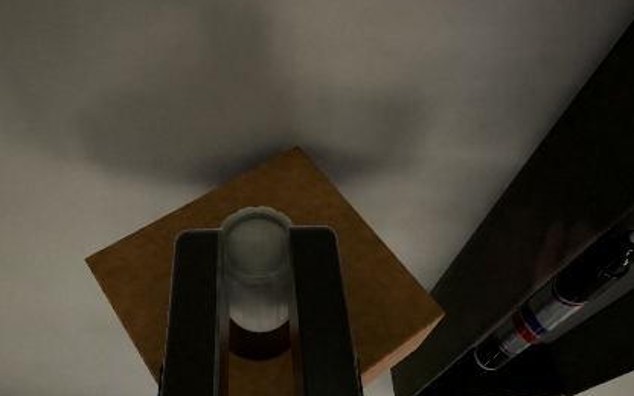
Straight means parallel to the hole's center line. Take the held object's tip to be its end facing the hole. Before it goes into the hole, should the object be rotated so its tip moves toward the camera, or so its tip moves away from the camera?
It should be rotated so its tip moves toward the camera.
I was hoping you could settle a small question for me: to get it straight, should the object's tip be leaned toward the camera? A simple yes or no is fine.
Yes
